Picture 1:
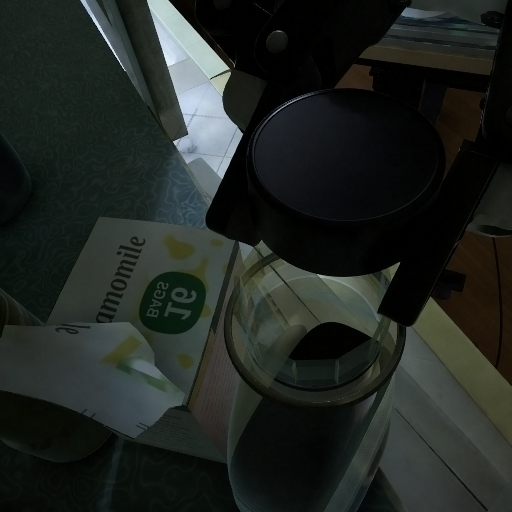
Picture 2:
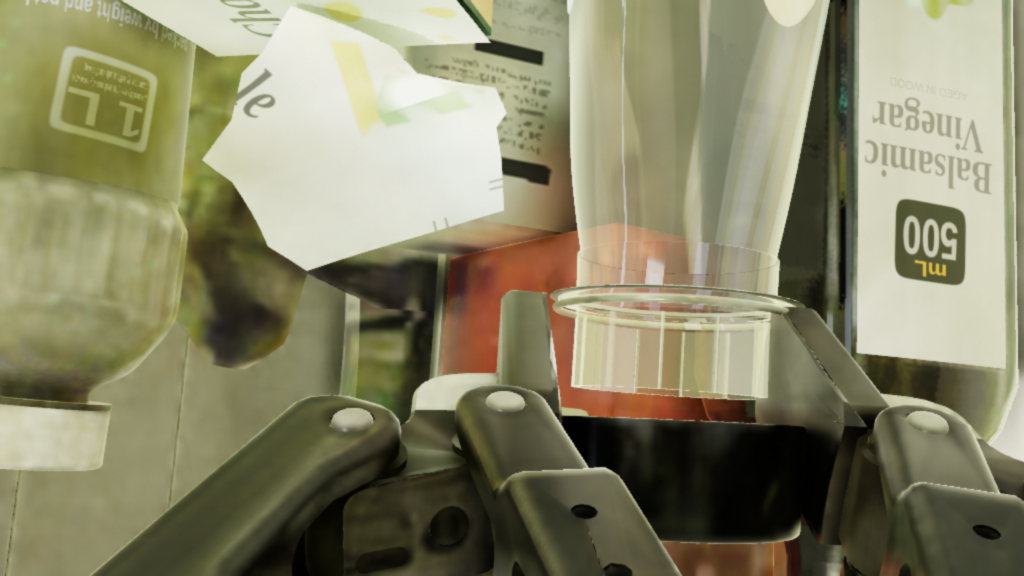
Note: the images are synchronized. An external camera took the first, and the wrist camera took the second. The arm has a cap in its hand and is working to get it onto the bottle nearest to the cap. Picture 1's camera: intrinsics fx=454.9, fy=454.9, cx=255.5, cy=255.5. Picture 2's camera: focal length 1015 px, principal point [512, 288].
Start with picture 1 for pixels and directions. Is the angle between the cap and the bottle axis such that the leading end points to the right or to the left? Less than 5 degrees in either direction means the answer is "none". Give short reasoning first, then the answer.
Leading end at [338, 200]
10 mm back along its center line: [341, 170]
If it were straight, that would be at [340, 170]
The difference has a component of 1.1 px to the right
At about 4.85 px/mm, that's 1.1 / 4.85 = 0.2 mm
Its rear end leans asin(0.2 / 10) = 1° that way, so its leading end points to the left
Final answer: none

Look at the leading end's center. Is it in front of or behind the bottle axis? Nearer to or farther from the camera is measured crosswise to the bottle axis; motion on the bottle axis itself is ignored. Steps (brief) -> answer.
Picture 1: leading end at [338, 200], bottle at [310, 289]
Picture 2: leading end at [666, 420], bottle at [670, 392]
Let g be the gap along the axis, d the offset away from picture 1's camera, and s the offset to the right in picture 1
s ≈ 5.9 mm
In picture 1 it looks 19.9 mm out along the axis: 0.48 g + 0.87 d - 0.05 s = 19.9
In picture 2 it looks 4.1 mm out along the axis: 1.0 g - 0.03 d - 0.01 s = 4.1
Solving: g = 4.8 mm, d = 20.6 mm
Final answer: behind

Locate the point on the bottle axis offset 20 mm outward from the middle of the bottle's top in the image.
[308, 235]

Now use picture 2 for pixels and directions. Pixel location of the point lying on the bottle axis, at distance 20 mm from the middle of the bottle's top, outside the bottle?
[664, 510]

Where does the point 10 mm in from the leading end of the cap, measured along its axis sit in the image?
[664, 487]

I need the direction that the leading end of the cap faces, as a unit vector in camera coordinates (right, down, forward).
[0.05, -0.99, 0.13]

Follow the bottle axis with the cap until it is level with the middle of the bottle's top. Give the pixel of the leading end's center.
[667, 387]

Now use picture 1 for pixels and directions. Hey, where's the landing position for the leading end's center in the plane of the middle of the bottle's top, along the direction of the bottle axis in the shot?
[338, 214]
